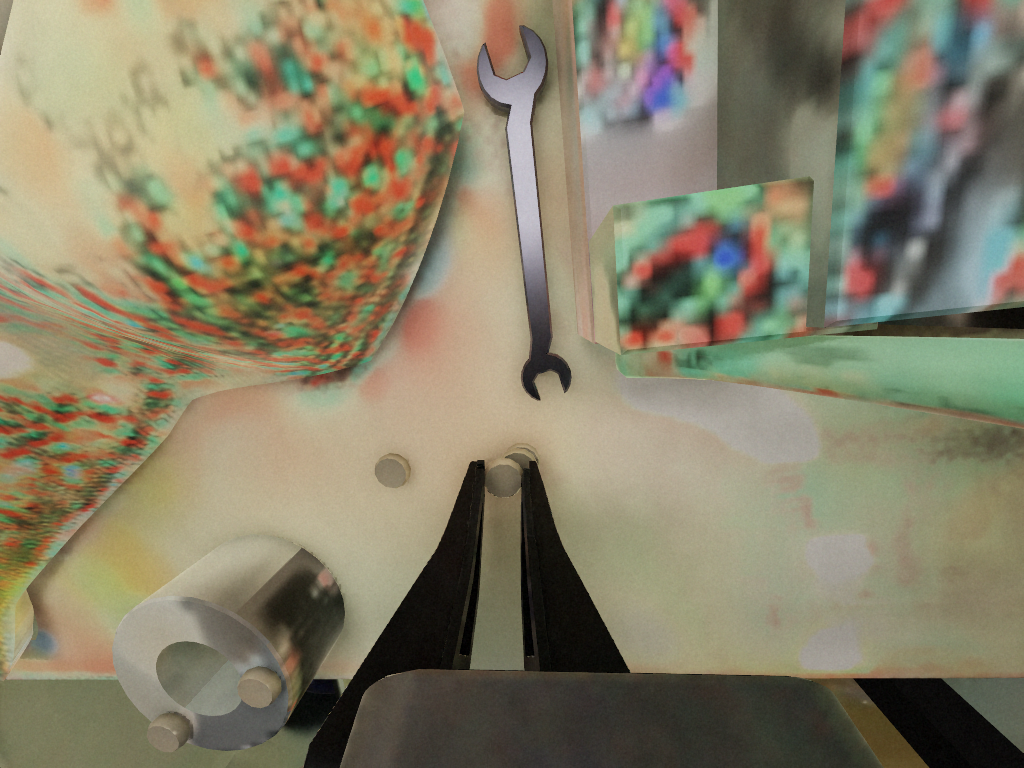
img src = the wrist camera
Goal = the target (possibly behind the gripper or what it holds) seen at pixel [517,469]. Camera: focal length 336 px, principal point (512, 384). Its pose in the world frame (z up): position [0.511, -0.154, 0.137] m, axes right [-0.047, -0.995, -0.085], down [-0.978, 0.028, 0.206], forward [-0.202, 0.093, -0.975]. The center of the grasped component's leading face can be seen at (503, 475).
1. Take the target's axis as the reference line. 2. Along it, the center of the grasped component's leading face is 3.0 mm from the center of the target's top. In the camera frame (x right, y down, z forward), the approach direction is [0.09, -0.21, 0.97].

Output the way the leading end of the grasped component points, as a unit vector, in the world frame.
[0.01, 0.09, -1.00]
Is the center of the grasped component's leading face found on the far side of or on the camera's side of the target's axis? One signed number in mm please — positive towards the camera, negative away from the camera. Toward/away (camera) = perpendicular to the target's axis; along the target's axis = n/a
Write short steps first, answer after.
Leading end at (503, 475), target at (517, 469)
Gap along the axis ≈ 3.0 mm
Pushed straight on, it lands at (504, 472)
Its miss has a component of 5.2 px away from the camera
Scale that way ≈ 2.25 px/mm
Offset = 5.2 / 2.25 = 2.3 mm
=> -2.3
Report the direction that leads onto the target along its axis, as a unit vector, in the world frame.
[0.00, 0.00, -1.00]
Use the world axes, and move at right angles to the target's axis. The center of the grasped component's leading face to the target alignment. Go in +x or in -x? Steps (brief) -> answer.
Move right ≈ 5.1 mm, along [-0.22, -0.98, 0.00]
Move away from the camera ≈ -2.3 mm, along [-0.98, 0.22, 0.00]
x: 5.1 × -0.22 + -2.3 × -0.98 = 1.1 mm
=> +x
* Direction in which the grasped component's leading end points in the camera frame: [-0.01, -0.22, 0.98]
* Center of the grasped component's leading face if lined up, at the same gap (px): (517, 472)
